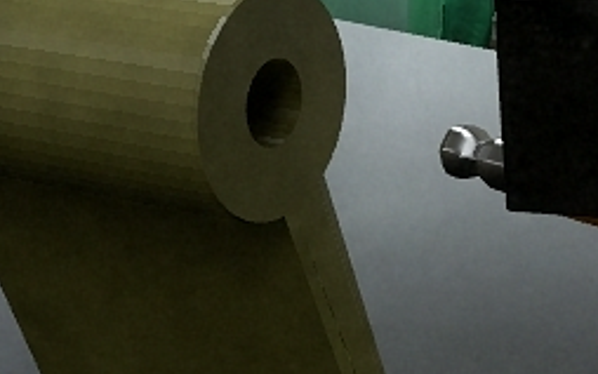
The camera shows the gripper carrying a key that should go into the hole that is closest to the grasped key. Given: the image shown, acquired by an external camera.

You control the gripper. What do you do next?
Tilt the key's tail end 6° up in the image, pivoting on its leading end. Move the key 1.9 mm up in the image and 2.8 mm towards the camera. Then push it straight in.
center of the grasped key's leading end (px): (450, 147)
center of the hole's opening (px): (274, 102)
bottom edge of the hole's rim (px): (267, 147)
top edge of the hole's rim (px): (281, 57)
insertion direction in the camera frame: [-0.80, -0.13, 0.58]
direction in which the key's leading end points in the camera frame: [-0.79, -0.23, 0.57]
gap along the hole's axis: 23.9 mm
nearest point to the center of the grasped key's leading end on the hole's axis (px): (440, 128)
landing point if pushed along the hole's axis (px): (285, 120)
